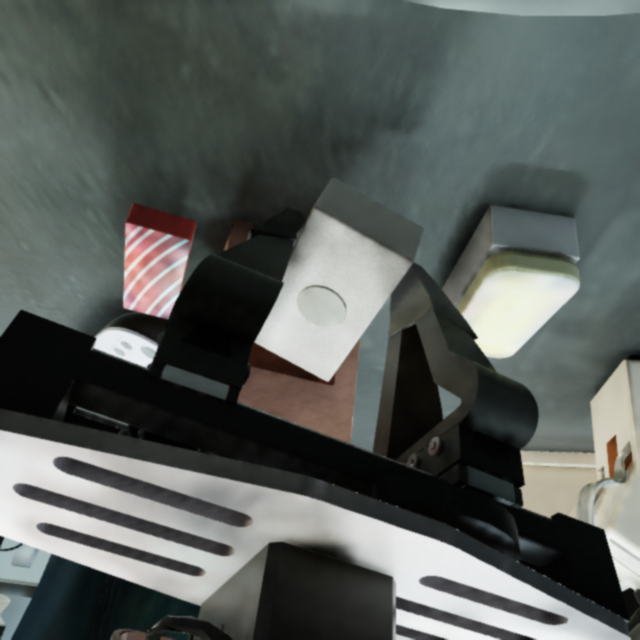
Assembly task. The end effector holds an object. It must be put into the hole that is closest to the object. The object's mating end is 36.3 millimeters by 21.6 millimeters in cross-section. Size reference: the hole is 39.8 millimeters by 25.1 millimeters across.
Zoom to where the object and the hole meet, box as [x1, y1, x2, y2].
[150, 160, 410, 420]
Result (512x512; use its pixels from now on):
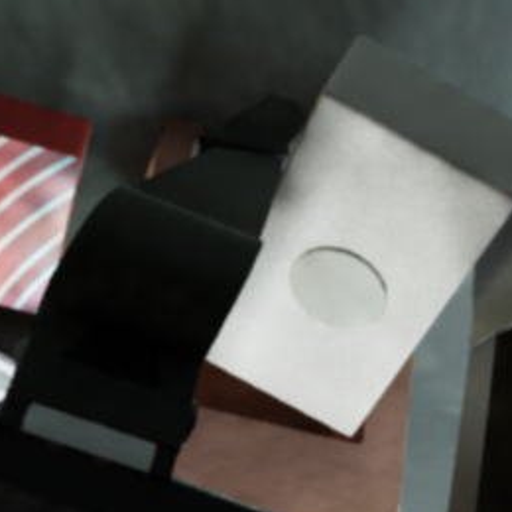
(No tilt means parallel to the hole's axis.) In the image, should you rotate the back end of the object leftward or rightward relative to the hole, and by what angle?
Leftward, 3°
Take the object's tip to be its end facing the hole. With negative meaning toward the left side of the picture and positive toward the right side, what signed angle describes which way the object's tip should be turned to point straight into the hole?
+3°
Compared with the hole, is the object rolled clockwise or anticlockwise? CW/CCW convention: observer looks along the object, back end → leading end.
Clockwise
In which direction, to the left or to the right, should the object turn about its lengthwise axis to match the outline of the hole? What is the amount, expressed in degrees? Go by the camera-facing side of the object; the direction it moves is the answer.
18 deg right
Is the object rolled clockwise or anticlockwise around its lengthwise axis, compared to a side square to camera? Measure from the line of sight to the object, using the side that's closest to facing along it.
Anticlockwise
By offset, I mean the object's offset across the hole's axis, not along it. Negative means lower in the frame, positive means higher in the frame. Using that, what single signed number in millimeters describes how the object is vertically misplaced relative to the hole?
-2 mm
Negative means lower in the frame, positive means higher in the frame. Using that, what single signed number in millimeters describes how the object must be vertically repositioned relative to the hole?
+2 mm
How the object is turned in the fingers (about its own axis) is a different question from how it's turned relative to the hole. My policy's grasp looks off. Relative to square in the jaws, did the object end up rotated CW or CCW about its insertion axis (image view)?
CW
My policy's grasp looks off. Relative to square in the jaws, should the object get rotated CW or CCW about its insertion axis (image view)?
CCW
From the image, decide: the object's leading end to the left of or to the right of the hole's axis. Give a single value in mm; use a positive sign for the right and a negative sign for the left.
-1
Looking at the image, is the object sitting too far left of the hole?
Yes
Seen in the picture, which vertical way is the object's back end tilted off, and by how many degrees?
Up, 14°
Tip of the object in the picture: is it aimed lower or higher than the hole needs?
lower
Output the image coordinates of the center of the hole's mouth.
(284, 372)
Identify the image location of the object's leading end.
(291, 363)
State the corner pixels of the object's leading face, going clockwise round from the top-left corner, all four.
(235, 292), (379, 370), (350, 440), (195, 356)
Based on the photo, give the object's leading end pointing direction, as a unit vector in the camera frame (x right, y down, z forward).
[-0.37, 0.61, 0.70]
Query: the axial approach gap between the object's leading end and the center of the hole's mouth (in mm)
9
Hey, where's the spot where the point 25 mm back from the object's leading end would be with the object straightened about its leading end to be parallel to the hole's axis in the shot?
(329, 316)
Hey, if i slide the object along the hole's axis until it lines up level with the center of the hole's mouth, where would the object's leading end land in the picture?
(278, 379)
